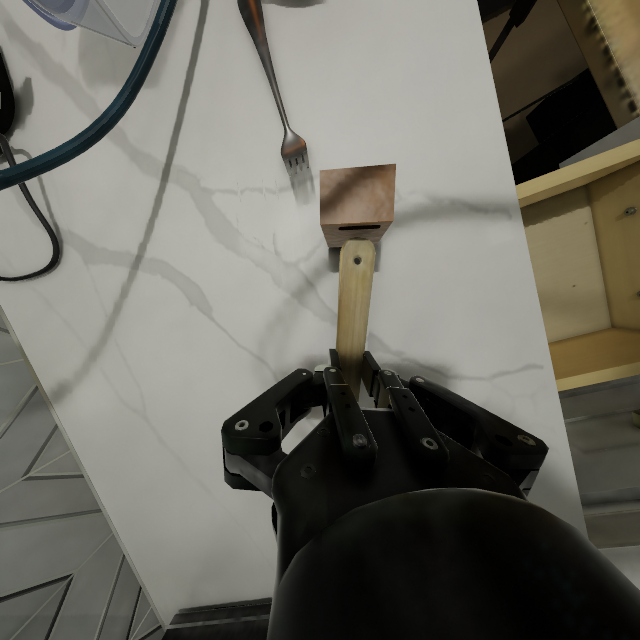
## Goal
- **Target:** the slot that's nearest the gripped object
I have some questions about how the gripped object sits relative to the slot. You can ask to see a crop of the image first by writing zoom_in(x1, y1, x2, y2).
zoom_in(260, 180, 420, 340)
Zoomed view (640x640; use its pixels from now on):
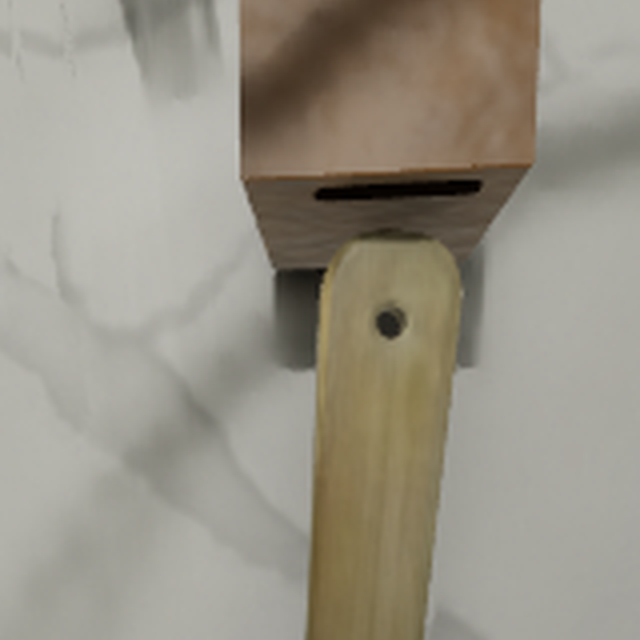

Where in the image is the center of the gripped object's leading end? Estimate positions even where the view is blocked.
[396, 231]

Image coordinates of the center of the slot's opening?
[396, 190]

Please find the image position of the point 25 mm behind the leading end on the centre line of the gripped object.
[384, 361]

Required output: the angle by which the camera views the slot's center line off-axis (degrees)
73°

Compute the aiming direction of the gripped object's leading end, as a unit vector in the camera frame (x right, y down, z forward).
[0.06, -0.99, -0.16]

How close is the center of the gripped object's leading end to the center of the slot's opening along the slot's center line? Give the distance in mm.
4 mm

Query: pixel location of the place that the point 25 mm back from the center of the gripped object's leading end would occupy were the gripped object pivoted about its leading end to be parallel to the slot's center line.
[393, 361]

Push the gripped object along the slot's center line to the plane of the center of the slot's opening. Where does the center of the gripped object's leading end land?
[396, 210]

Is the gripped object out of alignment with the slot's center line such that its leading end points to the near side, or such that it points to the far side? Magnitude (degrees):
0°

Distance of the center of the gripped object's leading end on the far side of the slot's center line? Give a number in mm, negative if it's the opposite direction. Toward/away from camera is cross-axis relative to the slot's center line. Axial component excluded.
12

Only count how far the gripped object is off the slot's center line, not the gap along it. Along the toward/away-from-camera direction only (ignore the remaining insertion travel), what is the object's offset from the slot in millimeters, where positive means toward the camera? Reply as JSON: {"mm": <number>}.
{"mm": -12}
